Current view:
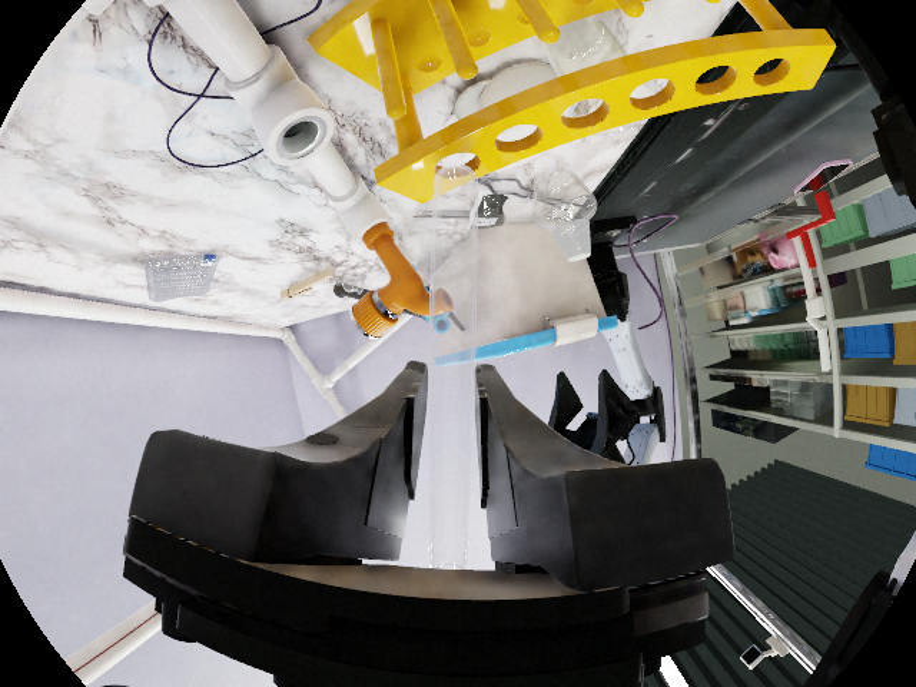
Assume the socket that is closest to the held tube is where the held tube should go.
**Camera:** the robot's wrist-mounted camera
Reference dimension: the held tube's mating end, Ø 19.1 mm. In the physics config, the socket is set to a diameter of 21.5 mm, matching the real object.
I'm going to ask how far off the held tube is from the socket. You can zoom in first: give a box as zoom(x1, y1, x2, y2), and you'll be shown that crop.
zoom(360, 90, 570, 300)
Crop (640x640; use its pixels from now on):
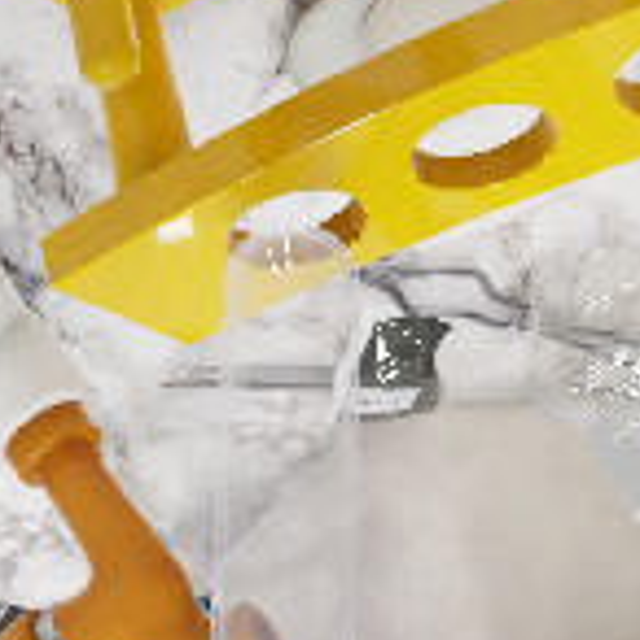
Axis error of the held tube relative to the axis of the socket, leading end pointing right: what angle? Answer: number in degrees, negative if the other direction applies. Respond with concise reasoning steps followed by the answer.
Leading end at [293, 228]
50 mm back along its center line: [284, 559]
If it were straight, that would be at [373, 543]
The difference has a component of 91.4 px left
At about 7.43 px/mm, that's 91.4 / 7.43 = 12.3 mm
Its tail end leans asin(12.3 / 50) = 14° that way, so its leading end points right
Answer: 14
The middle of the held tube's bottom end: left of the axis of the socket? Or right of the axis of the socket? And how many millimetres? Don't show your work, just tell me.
0.6 mm left
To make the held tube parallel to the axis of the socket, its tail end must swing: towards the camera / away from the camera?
towards
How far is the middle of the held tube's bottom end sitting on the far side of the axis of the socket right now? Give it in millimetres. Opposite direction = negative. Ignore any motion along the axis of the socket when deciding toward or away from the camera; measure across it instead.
-9.1
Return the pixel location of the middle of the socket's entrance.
[297, 231]
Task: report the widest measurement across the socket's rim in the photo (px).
143
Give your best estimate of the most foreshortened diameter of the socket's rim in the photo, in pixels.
70
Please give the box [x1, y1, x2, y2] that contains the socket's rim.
[227, 191, 366, 267]
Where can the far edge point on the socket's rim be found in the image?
[306, 263]
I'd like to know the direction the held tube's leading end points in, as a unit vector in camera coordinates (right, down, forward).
[0.02, -1.00, -0.07]
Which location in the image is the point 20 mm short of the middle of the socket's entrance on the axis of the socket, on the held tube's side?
[326, 340]
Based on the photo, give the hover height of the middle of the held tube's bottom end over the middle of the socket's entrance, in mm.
4.7
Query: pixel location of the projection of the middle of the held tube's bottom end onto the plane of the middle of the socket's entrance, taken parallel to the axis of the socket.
[286, 203]
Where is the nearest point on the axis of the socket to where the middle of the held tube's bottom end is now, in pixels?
[304, 255]
